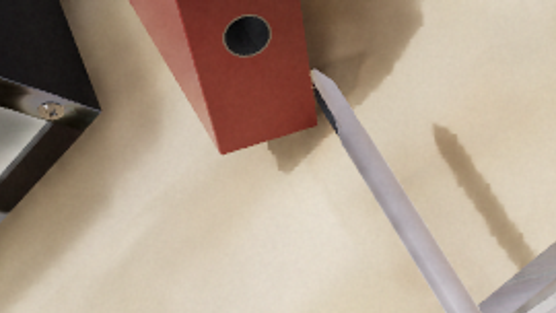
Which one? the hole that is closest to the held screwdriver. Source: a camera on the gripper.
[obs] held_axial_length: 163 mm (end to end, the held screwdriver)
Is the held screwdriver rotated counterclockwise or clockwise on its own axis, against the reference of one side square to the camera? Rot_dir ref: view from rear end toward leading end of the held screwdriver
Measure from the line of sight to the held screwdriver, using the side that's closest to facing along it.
clockwise
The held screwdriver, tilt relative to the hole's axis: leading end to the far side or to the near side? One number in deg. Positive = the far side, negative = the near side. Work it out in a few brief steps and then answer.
If it were straight, the held screwdriver would be seen about 47° from end-on
It's seen about 47° from end-on
Its rear end leans 47 - 47 = 0°
=> 0
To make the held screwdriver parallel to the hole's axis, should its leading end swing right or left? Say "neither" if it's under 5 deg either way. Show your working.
Leading end at (312, 71)
30 mm back along its center line: (397, 207)
If it were straight, that would be at (400, 205)
The difference has a component of 3.2 px left
At about 6.42 px/mm, that's 3.2 / 6.42 = 0.5 mm
Its rear end leans asin(0.5 / 30) = 1° that way, so its leading end points right
=> neither
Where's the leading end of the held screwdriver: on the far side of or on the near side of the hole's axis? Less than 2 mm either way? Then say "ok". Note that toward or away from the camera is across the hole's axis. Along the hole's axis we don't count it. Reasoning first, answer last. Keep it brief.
Leading end at (312, 71), hole at (247, 36)
Gap along the axis ≈ 16.6 mm
Pushed straight in, it lands at (267, 2)
Its miss has a component of 18.8 px to the near side
Scale that way ≈ 5.0 px/mm
Offset = 18.8 / 5.0 = 3.8 mm
=> near side
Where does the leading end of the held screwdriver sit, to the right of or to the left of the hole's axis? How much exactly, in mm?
right, 6.0 mm
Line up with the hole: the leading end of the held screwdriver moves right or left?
left
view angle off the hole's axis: 44 deg
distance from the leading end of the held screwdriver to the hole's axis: 7.1 mm
